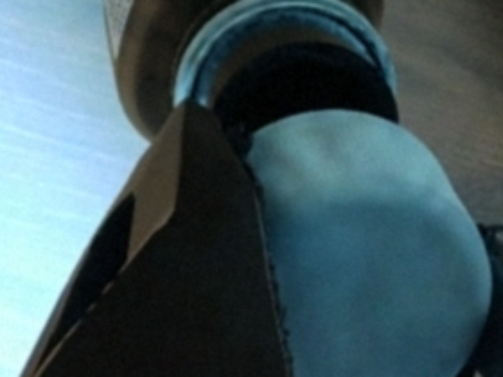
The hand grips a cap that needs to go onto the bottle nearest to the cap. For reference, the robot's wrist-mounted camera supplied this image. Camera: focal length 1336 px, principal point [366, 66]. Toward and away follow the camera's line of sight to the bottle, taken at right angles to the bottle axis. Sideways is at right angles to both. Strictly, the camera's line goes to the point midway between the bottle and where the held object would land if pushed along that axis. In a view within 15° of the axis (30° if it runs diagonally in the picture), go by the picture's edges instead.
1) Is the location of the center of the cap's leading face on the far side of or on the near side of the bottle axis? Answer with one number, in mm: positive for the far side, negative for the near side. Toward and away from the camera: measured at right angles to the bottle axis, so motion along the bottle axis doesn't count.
0.6
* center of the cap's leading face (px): [321, 236]
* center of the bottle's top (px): [304, 136]
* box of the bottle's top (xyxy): [205, 43, 400, 224]
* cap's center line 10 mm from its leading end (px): [341, 282]
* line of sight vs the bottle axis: 26°
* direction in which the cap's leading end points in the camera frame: [-0.23, -0.35, 0.91]
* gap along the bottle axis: 23.2 mm
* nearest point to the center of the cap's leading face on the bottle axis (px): [343, 221]
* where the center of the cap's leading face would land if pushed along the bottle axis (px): [285, 149]
